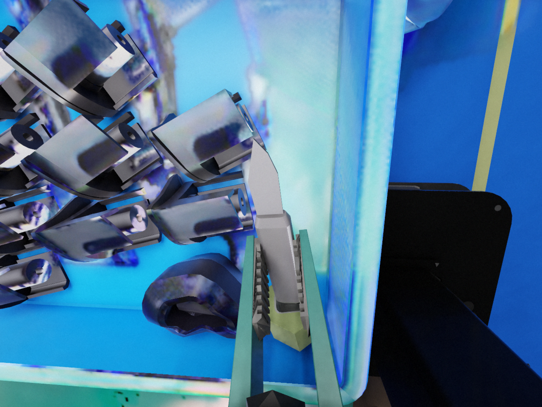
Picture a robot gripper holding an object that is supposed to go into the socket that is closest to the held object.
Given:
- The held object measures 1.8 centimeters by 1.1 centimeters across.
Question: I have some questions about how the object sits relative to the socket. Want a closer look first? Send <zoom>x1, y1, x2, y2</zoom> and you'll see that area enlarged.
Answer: <zoom>230, 240, 350, 360</zoom>
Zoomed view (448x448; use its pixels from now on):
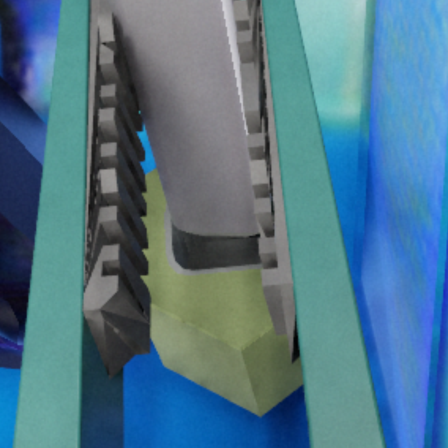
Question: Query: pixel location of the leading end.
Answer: (225, 215)
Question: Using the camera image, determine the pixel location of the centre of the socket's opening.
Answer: (229, 226)
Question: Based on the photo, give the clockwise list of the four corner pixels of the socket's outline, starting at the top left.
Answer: (170, 195), (284, 182), (294, 260), (173, 272)
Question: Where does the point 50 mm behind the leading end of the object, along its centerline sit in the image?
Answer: (183, 32)
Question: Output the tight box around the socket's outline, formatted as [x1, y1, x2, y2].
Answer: [170, 182, 294, 272]
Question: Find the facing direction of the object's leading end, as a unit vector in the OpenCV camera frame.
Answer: [0.17, 0.77, 0.62]
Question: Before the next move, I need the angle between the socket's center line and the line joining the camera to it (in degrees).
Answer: 25.6 degrees
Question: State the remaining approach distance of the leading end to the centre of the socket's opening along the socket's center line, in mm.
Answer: 3.8 mm
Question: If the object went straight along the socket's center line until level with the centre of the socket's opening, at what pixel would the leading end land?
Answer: (227, 225)
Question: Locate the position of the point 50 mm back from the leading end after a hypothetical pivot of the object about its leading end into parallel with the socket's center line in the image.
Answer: (184, 57)
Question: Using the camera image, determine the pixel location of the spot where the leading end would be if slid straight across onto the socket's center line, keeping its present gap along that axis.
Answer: (227, 217)
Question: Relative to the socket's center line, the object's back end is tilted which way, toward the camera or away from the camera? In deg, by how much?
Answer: Away, 5.1 degrees
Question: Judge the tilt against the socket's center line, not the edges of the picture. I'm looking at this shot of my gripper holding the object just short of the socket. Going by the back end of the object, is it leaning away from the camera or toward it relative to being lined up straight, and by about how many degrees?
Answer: Away from the camera, 5.1°
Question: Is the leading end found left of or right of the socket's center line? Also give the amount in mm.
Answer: Left, 0.3 mm
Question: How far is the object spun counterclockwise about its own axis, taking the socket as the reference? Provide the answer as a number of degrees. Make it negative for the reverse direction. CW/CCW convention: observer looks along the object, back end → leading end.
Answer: -7.2
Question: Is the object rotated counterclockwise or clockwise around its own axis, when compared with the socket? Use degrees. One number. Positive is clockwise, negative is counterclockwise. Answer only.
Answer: 7.2
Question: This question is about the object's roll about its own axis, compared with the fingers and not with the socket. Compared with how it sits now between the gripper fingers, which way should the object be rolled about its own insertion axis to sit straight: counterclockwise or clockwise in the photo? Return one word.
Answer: counterclockwise
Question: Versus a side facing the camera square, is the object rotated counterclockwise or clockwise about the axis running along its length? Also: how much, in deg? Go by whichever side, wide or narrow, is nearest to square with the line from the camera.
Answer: Clockwise, 15.1 degrees
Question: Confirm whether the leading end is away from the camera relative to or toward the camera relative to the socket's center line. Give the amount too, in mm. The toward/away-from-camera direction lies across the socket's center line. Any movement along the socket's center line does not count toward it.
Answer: Away, 0.4 mm
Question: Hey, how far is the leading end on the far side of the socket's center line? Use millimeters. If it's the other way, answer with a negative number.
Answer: 0.4
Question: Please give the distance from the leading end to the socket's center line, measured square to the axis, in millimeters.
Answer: 0.5 mm
